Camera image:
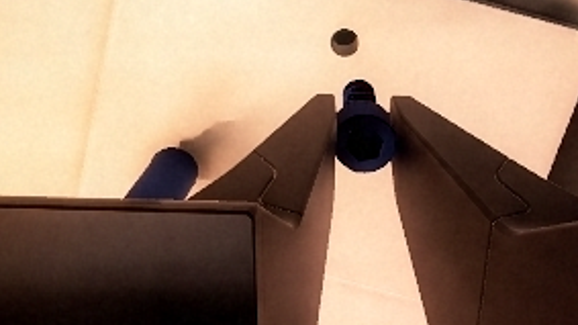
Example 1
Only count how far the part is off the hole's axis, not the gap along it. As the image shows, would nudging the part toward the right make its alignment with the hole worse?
Yes
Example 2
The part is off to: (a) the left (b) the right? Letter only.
b
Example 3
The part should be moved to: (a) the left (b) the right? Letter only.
a
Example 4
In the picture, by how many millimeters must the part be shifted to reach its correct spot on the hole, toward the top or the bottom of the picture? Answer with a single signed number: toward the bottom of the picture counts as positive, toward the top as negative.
-4.5 mm
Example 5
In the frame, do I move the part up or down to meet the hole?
up
